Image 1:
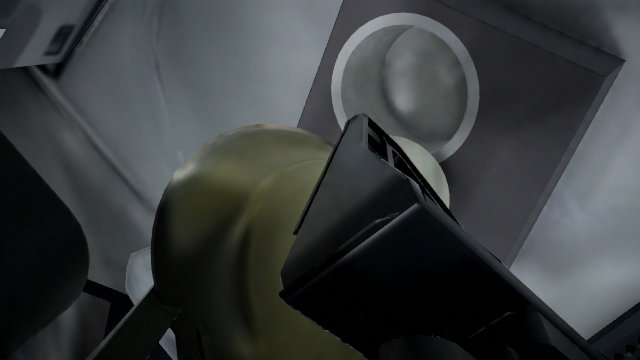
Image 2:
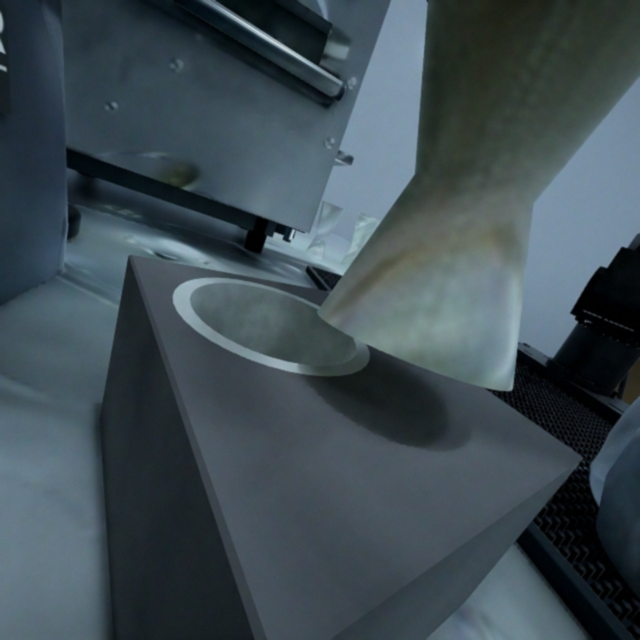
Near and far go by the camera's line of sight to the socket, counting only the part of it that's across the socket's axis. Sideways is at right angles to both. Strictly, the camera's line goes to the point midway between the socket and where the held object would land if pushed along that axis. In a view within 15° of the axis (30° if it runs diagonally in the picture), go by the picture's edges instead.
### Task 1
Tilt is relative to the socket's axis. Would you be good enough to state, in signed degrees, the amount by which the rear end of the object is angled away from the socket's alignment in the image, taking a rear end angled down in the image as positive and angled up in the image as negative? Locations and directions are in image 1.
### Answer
-2°

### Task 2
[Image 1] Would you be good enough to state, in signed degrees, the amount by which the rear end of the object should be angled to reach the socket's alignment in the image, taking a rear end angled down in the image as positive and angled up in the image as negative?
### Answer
+2°

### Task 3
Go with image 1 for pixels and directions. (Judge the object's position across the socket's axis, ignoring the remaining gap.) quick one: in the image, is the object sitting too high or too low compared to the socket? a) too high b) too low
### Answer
b

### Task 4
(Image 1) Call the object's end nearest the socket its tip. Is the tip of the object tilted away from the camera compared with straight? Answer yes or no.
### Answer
yes

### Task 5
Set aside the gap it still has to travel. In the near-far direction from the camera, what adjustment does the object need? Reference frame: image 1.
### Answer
Move it nearer the camera.

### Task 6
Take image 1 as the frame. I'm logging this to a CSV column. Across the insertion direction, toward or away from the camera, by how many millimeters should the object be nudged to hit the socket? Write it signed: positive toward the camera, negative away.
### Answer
17.3
